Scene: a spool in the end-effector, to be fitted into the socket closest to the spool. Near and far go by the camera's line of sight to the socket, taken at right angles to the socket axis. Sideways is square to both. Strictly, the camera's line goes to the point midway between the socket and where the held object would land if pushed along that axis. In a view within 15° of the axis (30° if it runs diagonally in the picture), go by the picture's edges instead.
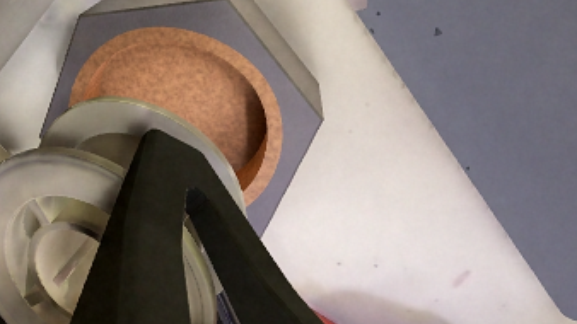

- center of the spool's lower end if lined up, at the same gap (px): (141, 191)
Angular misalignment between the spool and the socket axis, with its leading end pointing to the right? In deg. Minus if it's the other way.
9
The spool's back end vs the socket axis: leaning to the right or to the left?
left
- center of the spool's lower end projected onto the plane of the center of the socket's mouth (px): (164, 139)
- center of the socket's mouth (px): (170, 129)
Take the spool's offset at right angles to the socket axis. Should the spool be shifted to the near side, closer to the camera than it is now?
Yes
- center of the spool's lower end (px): (134, 202)
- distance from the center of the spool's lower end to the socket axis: 3.9 mm
